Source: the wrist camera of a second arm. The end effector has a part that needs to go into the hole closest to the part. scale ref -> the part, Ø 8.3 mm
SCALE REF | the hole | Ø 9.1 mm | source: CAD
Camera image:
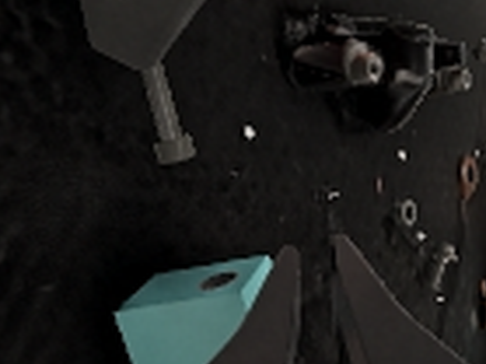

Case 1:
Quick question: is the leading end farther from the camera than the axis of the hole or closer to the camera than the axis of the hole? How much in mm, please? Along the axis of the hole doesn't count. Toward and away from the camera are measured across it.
Hard to tell from this view: probably between 7.0 mm closer and 4.0 mm farther. I'd look again from closer, or from another side.
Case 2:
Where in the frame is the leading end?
(178, 160)
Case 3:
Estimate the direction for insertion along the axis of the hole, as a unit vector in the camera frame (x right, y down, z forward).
[0.27, 0.94, 0.19]
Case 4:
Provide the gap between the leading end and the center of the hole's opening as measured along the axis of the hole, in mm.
30.4 mm
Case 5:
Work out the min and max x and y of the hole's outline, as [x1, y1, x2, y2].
[200, 272, 236, 289]
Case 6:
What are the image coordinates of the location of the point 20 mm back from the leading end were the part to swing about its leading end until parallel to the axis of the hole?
(150, 75)
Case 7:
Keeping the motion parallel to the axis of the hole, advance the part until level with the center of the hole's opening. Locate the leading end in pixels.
(217, 281)
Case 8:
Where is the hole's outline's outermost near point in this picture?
(220, 286)
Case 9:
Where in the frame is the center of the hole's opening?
(218, 280)
